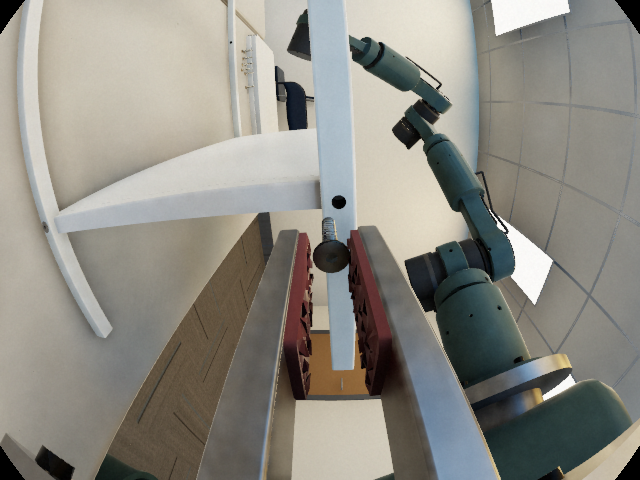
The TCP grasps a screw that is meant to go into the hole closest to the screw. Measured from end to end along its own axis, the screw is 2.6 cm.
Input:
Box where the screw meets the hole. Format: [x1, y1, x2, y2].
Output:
[270, 170, 390, 290]
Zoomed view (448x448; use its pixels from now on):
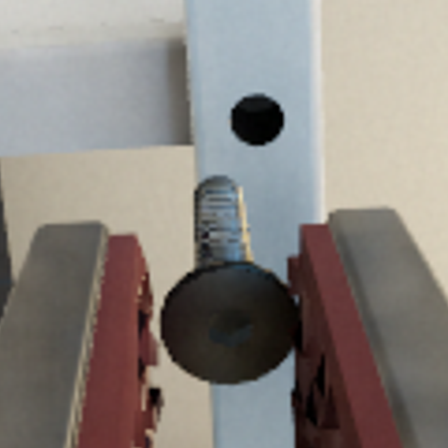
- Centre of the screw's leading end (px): x=217, y=196
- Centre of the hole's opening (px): x=256, y=120
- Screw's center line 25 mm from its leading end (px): x=229, y=322
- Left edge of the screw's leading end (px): x=192, y=197
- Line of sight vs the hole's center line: 19°
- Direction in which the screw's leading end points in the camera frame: [-0.01, -0.43, 0.90]
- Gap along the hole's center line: 20.5 mm
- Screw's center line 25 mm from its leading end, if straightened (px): x=210, y=331
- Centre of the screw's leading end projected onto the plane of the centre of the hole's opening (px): x=221, y=126
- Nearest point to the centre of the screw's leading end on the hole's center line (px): x=260, y=189

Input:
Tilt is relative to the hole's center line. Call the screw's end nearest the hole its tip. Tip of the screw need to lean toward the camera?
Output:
Yes

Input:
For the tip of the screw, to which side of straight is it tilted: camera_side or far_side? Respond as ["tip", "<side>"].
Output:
["tip", "far_side"]

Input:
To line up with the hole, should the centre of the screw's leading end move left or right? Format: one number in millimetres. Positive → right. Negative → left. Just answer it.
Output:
4.2

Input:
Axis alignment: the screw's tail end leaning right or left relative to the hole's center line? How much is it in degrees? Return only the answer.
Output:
Right, 3°

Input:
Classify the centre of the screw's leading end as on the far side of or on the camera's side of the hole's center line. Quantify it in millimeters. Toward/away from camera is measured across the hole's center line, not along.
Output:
Far side, 0.7 mm

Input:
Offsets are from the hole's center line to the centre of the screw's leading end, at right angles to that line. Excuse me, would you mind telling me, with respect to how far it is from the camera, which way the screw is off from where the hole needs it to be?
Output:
Too far from the camera
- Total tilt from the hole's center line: 4°
